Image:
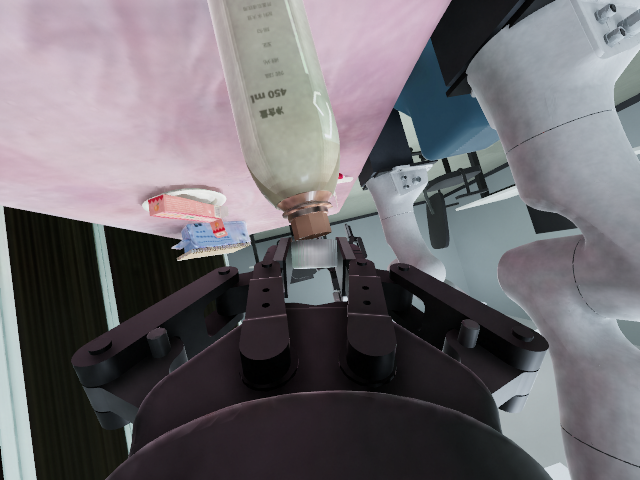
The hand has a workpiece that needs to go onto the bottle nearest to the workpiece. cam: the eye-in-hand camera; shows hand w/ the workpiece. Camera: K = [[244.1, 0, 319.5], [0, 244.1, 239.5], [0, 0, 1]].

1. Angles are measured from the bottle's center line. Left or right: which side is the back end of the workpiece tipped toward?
Left

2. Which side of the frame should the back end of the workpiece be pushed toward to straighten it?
Right
